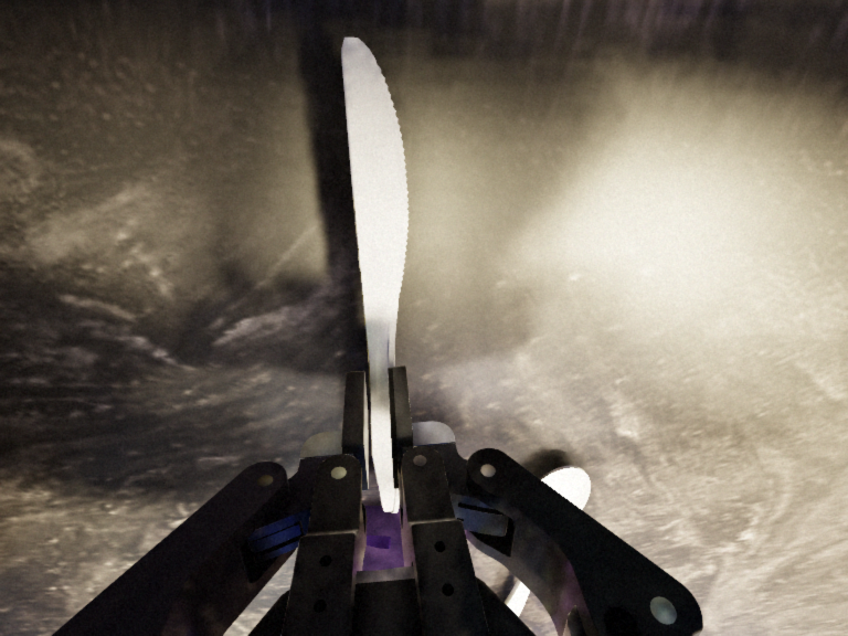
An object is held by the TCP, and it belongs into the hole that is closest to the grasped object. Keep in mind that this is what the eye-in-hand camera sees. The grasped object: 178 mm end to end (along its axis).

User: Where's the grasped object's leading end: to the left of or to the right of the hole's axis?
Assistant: right
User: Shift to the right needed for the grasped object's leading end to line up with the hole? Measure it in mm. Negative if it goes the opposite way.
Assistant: -4.2
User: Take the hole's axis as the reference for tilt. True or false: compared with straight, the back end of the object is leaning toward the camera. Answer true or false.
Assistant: true
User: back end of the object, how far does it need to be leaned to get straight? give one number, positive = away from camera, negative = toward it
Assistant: +1.8°
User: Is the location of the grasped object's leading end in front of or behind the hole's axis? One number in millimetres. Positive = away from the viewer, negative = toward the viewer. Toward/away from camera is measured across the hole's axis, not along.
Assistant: 2.3
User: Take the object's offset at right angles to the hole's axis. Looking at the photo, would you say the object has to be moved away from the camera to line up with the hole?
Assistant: No
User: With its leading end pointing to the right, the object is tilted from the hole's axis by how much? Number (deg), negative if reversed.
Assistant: 8.0
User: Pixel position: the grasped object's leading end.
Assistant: (390, 510)
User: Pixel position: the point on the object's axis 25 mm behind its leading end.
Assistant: (388, 470)
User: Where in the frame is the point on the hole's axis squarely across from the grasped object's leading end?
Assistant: (380, 513)
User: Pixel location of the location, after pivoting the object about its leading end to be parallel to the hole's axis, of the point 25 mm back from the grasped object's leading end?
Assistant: (397, 469)
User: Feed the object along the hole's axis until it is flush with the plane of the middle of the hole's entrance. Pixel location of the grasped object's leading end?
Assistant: (386, 539)
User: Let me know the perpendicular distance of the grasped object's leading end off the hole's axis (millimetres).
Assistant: 4.8
